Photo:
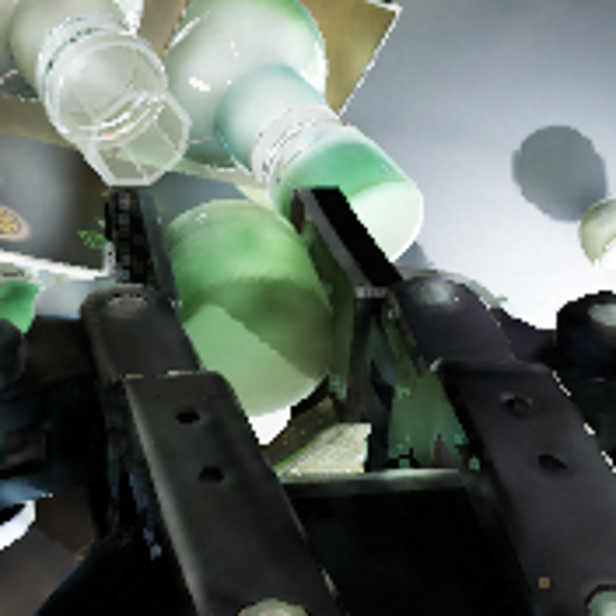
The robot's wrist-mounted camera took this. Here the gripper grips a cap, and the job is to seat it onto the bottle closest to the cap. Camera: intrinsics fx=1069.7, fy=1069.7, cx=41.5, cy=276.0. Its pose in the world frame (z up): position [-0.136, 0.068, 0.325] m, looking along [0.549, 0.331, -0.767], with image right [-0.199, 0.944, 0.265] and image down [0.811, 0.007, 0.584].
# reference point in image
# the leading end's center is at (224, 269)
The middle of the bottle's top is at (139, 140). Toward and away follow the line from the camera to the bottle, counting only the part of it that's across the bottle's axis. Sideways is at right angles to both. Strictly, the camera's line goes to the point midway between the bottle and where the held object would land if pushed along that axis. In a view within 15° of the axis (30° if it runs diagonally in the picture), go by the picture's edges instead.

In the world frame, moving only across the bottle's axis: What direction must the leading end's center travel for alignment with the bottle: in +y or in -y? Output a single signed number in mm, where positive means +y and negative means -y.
-1
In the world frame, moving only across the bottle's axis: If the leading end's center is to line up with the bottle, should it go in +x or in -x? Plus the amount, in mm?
-x, 2 mm
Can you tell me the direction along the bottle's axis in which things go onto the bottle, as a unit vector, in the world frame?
[0.00, 0.00, -1.00]
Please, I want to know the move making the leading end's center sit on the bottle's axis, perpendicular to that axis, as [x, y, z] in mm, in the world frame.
[-2.1, -1.5, 0.0]
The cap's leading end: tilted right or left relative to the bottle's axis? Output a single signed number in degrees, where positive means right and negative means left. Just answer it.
9
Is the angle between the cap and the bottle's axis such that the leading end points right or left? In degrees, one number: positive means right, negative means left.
9
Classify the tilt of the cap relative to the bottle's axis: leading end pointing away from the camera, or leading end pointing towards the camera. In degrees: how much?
away, 13°
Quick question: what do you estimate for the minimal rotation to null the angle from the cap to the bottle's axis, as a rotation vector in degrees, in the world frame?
[-15, 3, 0]
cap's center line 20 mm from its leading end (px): (246, 341)
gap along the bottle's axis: 38 mm
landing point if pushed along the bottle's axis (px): (143, 150)
